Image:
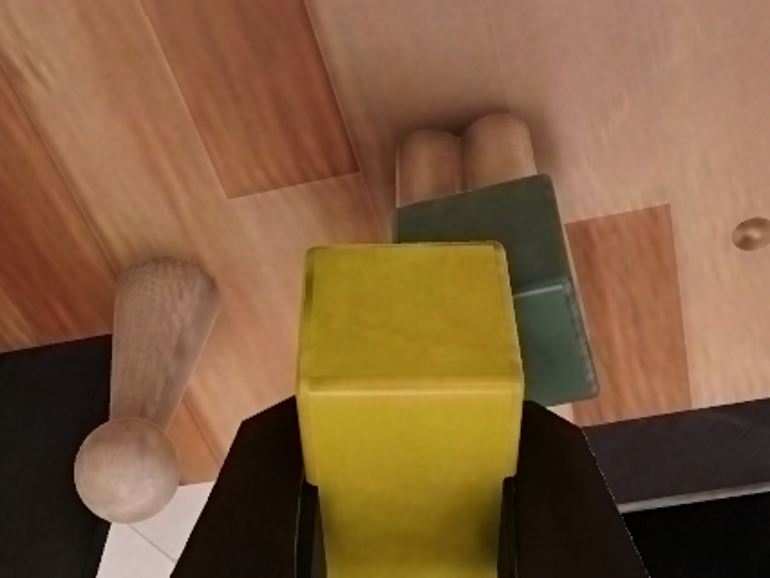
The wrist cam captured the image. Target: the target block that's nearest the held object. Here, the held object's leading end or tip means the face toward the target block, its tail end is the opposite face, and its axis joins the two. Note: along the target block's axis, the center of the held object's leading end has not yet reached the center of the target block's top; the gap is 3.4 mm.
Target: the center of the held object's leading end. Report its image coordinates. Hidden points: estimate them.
(405, 381)
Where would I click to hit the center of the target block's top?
(499, 360)
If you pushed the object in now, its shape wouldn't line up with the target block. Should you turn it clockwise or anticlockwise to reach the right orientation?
Turn it anticlockwise.
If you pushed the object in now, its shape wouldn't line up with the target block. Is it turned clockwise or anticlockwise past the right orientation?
It's turned clockwise past it.
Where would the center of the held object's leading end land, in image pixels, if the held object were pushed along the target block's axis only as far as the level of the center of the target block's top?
(405, 366)
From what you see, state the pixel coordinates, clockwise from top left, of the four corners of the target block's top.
(388, 317), (573, 278), (603, 402), (433, 432)
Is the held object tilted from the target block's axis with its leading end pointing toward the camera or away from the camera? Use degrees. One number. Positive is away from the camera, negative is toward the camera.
-1
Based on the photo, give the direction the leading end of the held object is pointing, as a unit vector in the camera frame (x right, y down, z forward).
[0.03, -0.66, 0.75]
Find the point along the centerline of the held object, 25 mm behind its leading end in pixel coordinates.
(410, 509)
